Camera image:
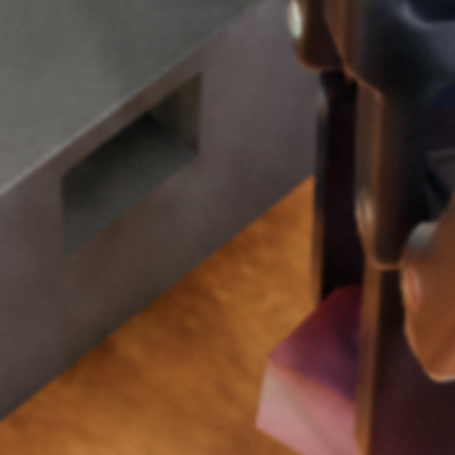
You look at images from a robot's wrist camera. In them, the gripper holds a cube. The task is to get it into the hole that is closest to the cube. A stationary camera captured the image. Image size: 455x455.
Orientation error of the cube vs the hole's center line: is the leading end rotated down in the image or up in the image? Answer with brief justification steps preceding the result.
Leading end at (322, 331)
10 mm back along its center line: (385, 379)
If it were straight, that would be at (380, 383)
The difference has a component of 6.0 px up in the image
At about 8.2 px/mm, that's 6.0 / 8.2 = 0.7 mm
Its tail end leans asin(0.7 / 10) = 4° that way, so its leading end points down in the image
Answer: down

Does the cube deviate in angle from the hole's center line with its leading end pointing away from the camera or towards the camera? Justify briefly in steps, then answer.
If it were straight, the cube would be seen about 72° from end-on
It's seen about 75° from end-on
Its tail end leans 75 - 72 = 3° away from the camera, so its leading end points towards the camera
Answer: towards

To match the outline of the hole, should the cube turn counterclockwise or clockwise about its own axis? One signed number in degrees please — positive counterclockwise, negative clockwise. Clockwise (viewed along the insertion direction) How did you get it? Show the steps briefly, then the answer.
Across its leading end, its midline runs from (261, 391) to (380, 273)
Matched to the hole, that would run from (261, 392) to (380, 272)
So it's rolled about 1° clockwise
Answer: 1

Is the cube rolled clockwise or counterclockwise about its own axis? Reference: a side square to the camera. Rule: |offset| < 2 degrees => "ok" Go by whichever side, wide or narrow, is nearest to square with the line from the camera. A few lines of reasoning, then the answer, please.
Across its leading end, its midline runs from (261, 391) to (380, 273)
Square to the camera, that would run from (264, 406) to (379, 257)
So it's rolled about 28° clockwise
Answer: clockwise

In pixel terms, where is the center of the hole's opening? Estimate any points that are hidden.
(132, 164)

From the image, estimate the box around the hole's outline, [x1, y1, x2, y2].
[60, 69, 202, 258]

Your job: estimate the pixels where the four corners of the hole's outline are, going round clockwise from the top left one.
(60, 174), (202, 69), (198, 156), (63, 258)

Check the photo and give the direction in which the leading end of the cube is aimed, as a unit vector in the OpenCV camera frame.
[-0.77, -0.58, 0.28]

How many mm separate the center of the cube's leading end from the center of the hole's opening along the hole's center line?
35.1 mm

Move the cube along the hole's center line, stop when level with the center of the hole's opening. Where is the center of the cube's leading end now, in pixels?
(128, 157)
